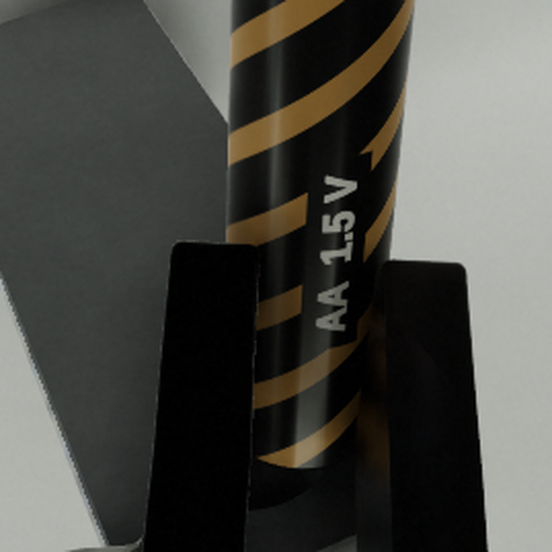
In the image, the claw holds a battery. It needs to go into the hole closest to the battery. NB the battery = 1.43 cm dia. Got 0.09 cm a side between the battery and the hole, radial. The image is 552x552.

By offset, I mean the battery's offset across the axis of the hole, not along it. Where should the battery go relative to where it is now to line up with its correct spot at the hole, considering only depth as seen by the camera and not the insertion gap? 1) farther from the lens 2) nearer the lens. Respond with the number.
1

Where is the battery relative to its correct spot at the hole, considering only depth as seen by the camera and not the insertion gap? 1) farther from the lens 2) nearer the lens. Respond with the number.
2

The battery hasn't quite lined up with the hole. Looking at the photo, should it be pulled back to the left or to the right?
It should be pulled back to the left.

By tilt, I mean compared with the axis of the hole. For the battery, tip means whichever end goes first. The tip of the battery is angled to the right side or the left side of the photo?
It is angled to the left side.

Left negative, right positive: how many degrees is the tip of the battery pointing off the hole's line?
-10°

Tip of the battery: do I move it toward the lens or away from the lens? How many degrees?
Away from the lens, 7°

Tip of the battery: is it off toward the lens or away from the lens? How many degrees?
Toward the lens, 7°
